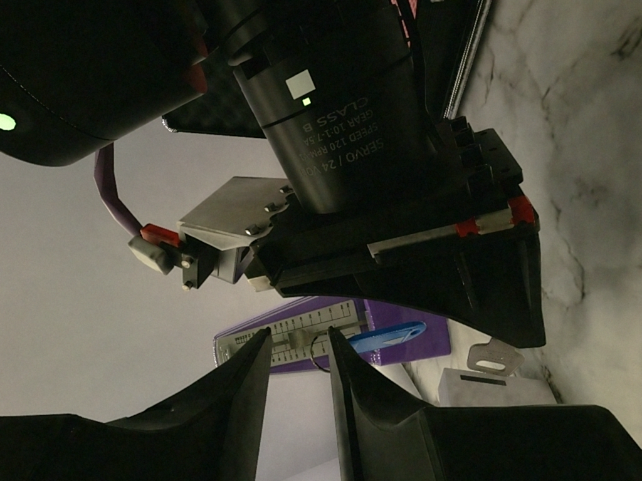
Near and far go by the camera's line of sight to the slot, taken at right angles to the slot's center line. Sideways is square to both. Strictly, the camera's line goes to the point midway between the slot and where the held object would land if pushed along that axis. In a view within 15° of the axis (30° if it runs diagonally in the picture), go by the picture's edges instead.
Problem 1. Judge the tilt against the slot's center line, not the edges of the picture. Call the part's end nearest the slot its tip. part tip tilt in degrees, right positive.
-4
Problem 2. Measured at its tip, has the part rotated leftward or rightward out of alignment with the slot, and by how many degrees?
Leftward, 4°
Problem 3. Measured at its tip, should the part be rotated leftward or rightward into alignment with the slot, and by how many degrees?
Rightward, 4°
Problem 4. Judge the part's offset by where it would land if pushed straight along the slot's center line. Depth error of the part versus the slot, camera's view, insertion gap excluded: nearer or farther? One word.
nearer
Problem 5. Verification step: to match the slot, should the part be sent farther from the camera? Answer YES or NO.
YES
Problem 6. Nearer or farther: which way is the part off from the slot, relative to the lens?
Nearer
